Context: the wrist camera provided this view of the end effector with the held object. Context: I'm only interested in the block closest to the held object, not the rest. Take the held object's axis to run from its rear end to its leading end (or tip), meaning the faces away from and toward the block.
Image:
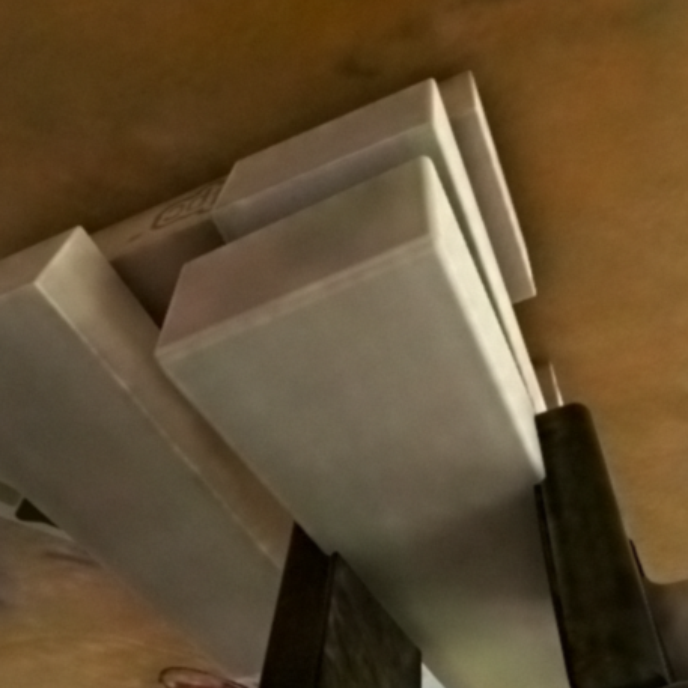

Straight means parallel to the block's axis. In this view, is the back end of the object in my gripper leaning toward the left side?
No

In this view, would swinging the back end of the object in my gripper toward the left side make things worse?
No

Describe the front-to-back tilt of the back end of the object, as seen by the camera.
Leaning away from the camera

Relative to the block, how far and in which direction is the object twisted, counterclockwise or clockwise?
It's twisted 2° counterclockwise.

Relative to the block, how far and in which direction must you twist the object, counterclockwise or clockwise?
Twist it 2° clockwise.

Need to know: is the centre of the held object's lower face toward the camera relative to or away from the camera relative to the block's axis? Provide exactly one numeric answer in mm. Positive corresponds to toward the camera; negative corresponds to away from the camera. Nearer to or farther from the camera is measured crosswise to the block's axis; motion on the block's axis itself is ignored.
0.6

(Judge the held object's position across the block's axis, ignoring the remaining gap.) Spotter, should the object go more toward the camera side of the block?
No

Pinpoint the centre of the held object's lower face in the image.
(457, 482)

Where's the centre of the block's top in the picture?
(451, 448)

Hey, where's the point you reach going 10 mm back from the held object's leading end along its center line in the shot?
(464, 544)

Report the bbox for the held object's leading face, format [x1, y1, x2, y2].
[179, 149, 616, 648]

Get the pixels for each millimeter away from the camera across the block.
5.9

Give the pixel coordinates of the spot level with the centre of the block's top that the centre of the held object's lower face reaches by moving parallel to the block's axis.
(455, 445)

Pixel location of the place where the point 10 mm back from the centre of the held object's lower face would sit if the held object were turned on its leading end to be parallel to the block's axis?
(460, 541)
